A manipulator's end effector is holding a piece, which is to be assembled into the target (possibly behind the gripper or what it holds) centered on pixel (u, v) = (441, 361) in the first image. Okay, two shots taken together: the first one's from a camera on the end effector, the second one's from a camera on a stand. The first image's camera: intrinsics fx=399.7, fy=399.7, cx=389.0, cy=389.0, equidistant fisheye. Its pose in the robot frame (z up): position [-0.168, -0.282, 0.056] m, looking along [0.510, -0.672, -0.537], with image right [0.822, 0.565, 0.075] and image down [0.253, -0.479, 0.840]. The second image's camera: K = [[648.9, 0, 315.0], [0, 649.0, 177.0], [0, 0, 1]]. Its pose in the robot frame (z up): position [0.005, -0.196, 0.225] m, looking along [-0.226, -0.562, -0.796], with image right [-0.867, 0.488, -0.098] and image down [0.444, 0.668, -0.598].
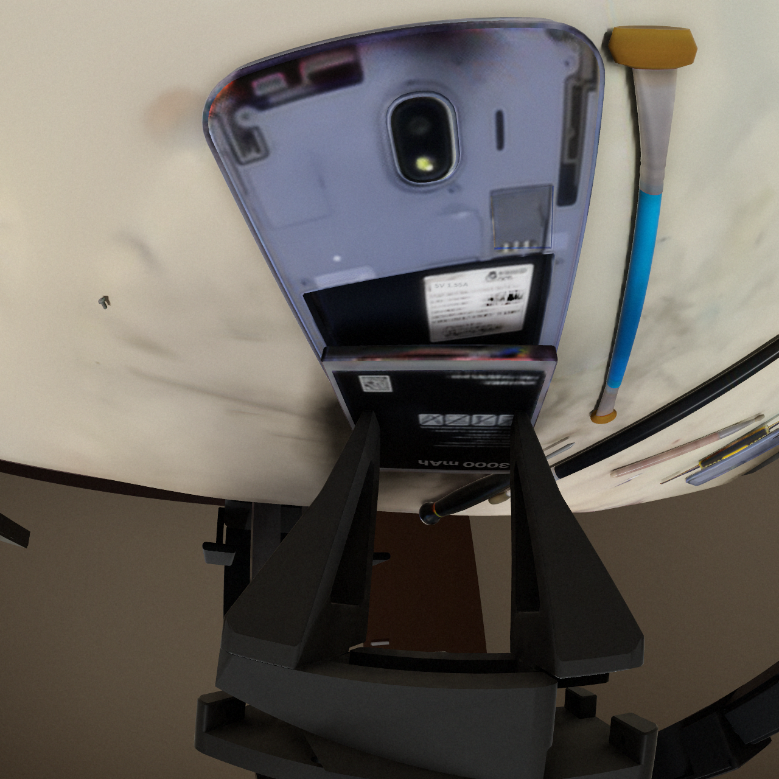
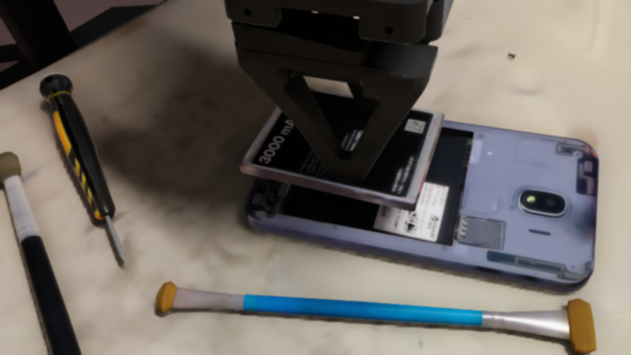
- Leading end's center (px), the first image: (441, 418)
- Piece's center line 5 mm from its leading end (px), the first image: (441, 431)
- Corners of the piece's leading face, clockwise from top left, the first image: (322, 345), (556, 344), (515, 463), (371, 460)
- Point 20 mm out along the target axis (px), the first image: (451, 416)
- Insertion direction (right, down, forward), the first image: [-0.07, -0.84, 0.54]
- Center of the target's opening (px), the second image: (378, 171)
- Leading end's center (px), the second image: (345, 145)
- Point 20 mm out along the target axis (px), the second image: (377, 144)
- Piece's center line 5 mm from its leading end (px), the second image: (345, 137)
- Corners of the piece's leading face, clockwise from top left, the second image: (289, 91), (443, 121), (414, 213), (240, 172)
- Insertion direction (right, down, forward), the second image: [0.10, 0.60, 0.80]
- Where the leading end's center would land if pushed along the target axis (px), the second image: (347, 161)
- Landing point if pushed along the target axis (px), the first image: (437, 388)

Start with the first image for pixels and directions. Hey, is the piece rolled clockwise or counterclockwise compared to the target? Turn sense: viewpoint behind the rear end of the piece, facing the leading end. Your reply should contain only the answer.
Clockwise

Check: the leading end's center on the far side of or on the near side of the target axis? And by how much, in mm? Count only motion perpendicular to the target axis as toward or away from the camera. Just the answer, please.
16 mm to the far side

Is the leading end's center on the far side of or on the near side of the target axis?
Far side

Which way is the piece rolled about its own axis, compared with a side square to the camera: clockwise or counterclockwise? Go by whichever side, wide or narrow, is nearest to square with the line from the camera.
Counterclockwise

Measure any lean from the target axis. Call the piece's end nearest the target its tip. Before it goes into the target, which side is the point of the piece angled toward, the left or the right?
It's angled toward the right.

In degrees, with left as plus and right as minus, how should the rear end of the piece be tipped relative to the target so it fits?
-9°

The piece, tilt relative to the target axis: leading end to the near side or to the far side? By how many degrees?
2° to the far side

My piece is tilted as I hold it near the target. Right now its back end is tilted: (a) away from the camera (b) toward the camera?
b

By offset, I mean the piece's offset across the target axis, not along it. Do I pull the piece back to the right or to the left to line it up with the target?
right

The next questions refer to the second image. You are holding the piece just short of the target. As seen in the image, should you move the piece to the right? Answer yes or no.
Yes

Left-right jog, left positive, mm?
-15 mm

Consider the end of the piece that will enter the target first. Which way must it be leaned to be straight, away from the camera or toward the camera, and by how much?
Away from the camera, 8°

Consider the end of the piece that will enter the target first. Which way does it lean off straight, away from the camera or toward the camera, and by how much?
Toward the camera, 8°
